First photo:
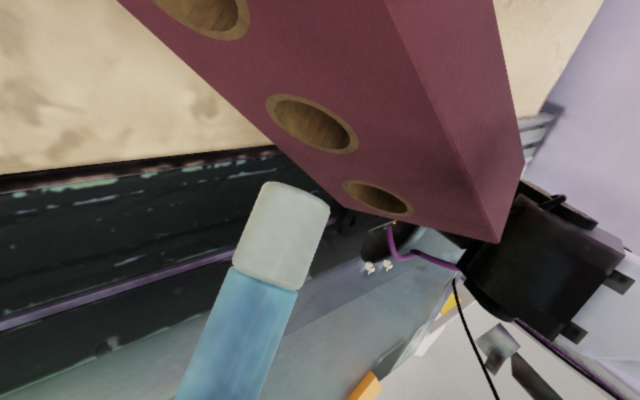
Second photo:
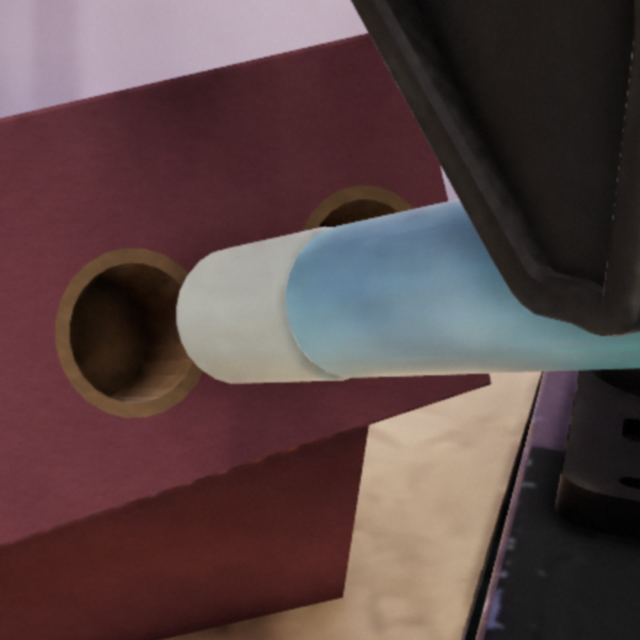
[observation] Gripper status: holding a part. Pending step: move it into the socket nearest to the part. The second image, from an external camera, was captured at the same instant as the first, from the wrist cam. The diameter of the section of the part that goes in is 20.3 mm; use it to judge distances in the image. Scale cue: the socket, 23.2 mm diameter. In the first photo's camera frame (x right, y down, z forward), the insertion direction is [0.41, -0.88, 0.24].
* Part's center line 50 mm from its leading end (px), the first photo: (228, 368)
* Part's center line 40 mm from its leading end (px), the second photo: (434, 291)
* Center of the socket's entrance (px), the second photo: (134, 332)
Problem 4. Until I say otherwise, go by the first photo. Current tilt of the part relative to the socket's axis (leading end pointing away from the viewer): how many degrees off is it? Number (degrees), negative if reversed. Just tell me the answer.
-4
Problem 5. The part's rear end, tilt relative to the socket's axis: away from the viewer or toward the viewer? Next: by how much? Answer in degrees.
Away, 4 degrees
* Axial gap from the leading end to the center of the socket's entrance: 17.7 mm
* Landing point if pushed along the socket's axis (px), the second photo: (173, 323)
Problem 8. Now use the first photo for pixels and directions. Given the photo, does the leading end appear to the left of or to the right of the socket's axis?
Right
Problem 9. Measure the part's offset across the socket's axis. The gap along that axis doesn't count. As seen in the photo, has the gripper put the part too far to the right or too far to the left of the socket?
It has put it too far to the right.
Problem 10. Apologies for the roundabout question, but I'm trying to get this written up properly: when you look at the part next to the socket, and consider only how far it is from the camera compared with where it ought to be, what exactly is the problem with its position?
It's too far from the camera
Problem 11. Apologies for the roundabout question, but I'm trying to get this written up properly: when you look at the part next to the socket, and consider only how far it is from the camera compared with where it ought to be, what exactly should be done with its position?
Move it closer to the camera
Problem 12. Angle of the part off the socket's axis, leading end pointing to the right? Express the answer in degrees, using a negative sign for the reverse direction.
-4
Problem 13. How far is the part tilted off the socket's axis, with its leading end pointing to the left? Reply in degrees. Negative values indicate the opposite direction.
4
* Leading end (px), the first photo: (298, 193)
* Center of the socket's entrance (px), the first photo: (311, 126)
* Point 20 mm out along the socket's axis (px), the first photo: (280, 189)
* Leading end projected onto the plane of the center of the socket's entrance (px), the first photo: (324, 141)
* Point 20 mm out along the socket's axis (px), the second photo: (193, 327)
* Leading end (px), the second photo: (228, 316)
